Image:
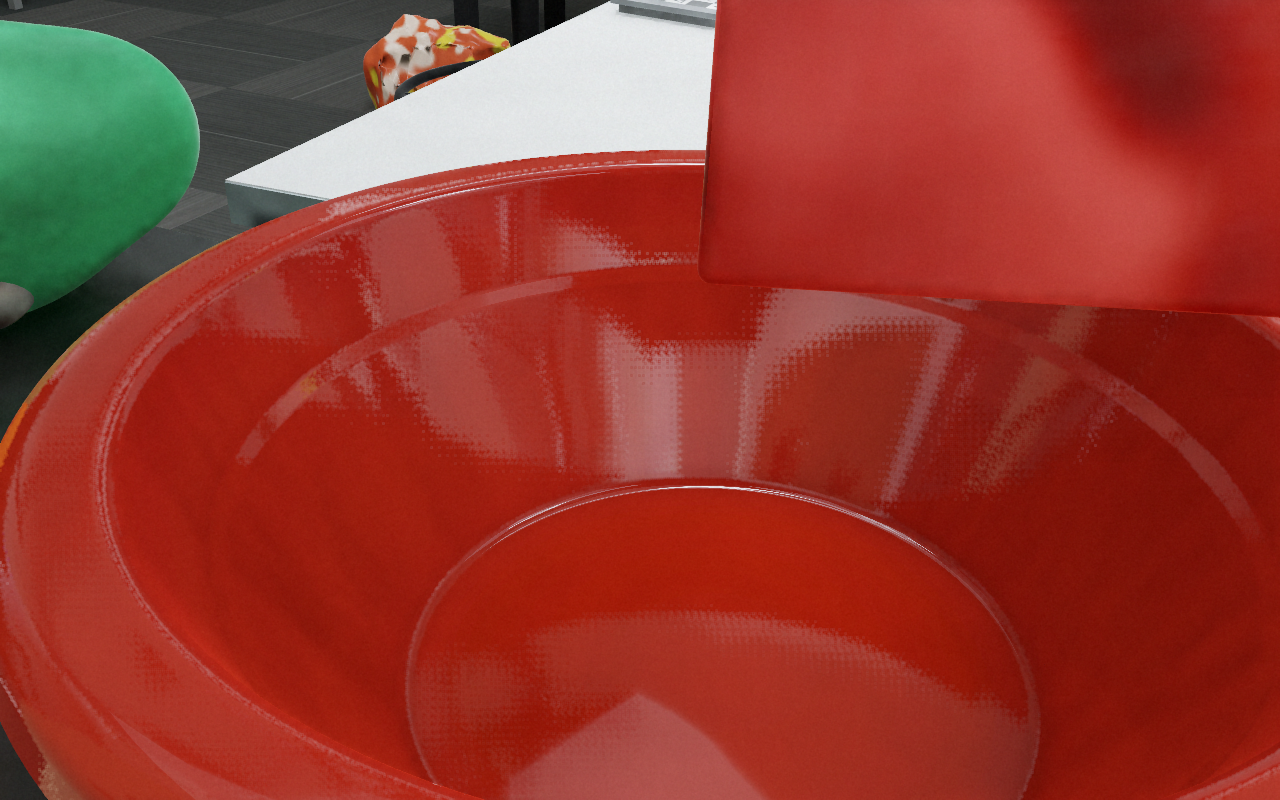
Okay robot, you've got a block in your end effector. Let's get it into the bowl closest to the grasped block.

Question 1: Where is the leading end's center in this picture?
[959, 193]
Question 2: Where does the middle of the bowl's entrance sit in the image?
[739, 359]
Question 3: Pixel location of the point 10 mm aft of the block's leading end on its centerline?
[976, 85]
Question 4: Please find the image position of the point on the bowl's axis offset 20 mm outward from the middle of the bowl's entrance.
[749, 210]
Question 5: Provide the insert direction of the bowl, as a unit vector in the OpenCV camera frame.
[-0.02, 0.86, 0.51]
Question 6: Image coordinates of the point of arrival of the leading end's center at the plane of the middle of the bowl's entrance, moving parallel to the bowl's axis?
[910, 484]
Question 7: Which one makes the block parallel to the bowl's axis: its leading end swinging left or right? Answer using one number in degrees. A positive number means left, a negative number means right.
1
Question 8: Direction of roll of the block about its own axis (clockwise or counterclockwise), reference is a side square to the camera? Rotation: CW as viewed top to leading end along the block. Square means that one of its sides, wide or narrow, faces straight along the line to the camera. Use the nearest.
counterclockwise
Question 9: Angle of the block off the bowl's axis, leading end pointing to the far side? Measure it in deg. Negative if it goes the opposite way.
0
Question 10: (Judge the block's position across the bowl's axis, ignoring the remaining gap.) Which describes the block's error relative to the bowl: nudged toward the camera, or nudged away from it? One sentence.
It's nudged toward the camera.
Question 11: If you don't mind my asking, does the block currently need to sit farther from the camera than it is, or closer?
farther
